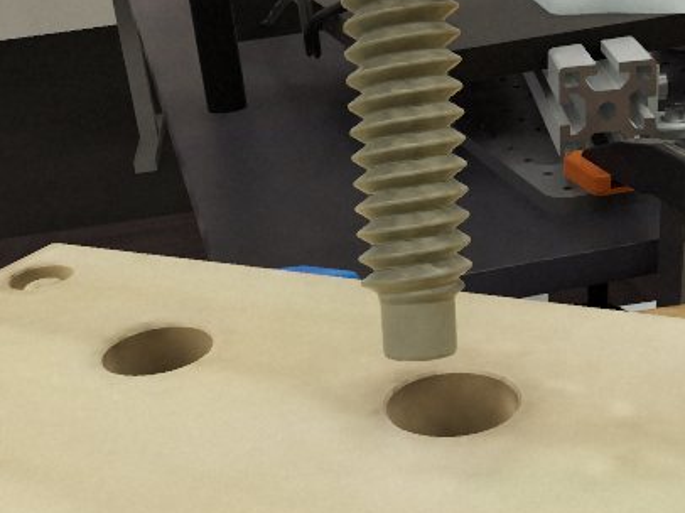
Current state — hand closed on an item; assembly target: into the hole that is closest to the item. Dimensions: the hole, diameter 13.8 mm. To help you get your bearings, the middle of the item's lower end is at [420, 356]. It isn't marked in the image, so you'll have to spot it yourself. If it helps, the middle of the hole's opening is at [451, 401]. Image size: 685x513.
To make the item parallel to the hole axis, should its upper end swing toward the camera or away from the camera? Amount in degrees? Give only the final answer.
Toward, 17°
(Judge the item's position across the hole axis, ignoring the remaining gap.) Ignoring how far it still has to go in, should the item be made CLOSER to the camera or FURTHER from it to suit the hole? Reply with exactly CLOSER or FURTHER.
FURTHER
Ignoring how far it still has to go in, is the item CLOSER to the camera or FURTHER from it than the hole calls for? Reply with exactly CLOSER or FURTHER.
CLOSER
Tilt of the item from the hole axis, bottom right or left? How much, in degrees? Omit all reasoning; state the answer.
Left, 1°
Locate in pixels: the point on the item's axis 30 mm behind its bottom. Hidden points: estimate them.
[402, 43]
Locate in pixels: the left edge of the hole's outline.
[384, 406]
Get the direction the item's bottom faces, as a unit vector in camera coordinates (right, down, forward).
[0.07, 0.98, 0.17]
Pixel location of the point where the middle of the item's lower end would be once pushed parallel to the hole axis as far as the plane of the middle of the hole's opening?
[426, 421]
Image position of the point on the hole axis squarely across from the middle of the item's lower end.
[446, 336]
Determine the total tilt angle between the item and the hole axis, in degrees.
17°
